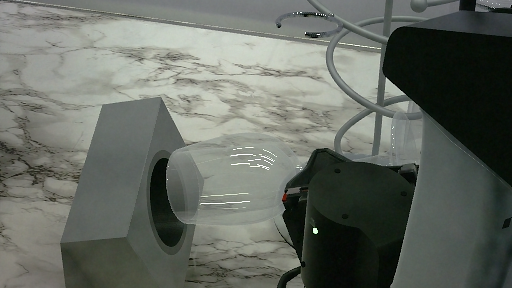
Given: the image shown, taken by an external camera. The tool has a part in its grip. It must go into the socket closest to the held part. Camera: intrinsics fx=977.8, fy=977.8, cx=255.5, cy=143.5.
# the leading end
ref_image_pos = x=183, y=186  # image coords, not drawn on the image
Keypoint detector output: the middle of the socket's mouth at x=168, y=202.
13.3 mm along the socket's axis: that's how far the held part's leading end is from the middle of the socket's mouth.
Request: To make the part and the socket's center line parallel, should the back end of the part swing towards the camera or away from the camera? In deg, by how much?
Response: away, 5°

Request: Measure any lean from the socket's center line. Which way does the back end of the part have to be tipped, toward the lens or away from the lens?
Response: Away from the lens

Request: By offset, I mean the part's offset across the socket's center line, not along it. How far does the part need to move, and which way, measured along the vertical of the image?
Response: 11 mm toward the bottom

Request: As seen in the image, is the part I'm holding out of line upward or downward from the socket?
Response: upward

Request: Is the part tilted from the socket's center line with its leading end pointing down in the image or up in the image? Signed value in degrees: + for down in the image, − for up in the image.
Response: 1
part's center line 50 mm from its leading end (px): x=241, y=179
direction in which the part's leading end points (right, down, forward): [-0.92, 0.13, 0.37]
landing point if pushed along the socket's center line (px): x=167, y=187
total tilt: 5°
